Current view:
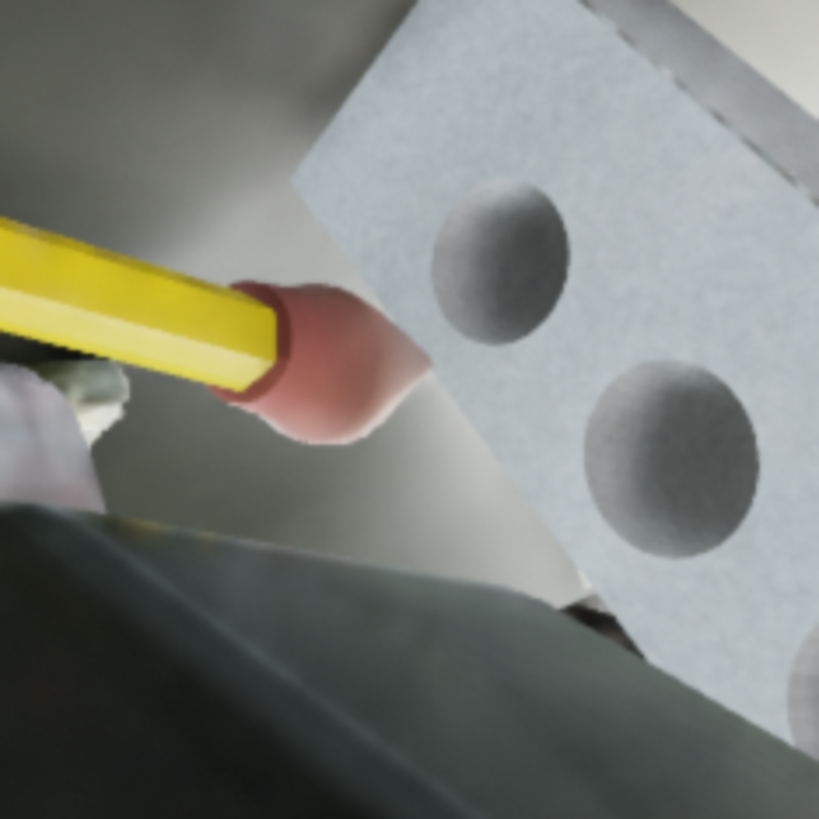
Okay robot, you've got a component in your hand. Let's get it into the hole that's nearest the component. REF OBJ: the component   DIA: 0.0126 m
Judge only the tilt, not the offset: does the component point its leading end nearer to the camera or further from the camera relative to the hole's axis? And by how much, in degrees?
8.6° further
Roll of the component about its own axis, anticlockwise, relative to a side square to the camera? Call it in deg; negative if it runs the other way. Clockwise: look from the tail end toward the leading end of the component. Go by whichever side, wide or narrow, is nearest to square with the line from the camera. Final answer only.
-33.0
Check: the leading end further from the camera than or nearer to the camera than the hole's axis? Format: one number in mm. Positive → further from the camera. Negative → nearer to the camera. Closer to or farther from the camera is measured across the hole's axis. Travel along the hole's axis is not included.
+2.1
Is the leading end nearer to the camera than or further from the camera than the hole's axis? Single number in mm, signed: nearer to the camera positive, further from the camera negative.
-2.1
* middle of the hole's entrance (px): (666, 456)
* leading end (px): (401, 386)
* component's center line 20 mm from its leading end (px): (252, 344)
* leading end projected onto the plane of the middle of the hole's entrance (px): (647, 448)
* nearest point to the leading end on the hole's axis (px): (420, 394)
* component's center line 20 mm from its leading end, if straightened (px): (224, 341)
